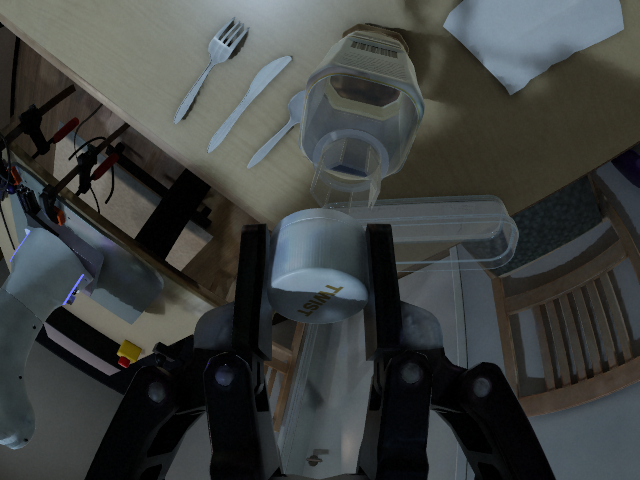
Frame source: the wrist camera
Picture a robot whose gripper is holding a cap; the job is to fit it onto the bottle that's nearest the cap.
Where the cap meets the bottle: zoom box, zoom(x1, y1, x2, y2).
zoom(250, 140, 480, 370)
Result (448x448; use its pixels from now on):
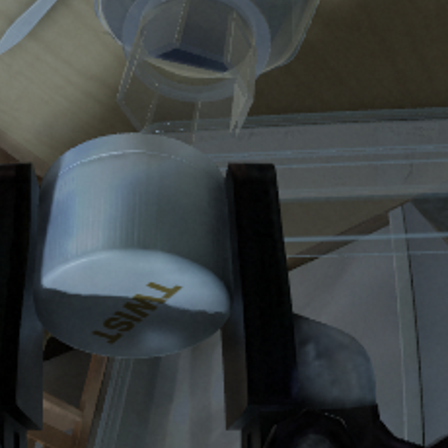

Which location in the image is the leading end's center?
(132, 203)

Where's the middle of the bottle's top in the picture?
(183, 100)

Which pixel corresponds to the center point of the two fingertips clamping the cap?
(129, 191)

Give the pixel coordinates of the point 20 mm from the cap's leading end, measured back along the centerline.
(130, 304)

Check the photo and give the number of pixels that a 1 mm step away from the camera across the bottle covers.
4.1

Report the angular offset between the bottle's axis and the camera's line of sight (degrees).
38°

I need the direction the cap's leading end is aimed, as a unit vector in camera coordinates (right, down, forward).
[0.01, -0.73, 0.68]

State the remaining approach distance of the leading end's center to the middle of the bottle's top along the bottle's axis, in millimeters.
24.9 mm

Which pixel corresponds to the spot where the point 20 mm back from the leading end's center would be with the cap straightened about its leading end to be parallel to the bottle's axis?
(107, 302)

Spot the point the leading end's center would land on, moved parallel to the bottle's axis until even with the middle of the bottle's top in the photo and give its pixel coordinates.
(156, 110)

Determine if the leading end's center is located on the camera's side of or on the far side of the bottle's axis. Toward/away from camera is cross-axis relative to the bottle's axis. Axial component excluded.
far side

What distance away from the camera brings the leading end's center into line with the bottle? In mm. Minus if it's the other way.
-3.9

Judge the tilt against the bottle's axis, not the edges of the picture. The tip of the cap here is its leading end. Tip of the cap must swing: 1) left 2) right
2
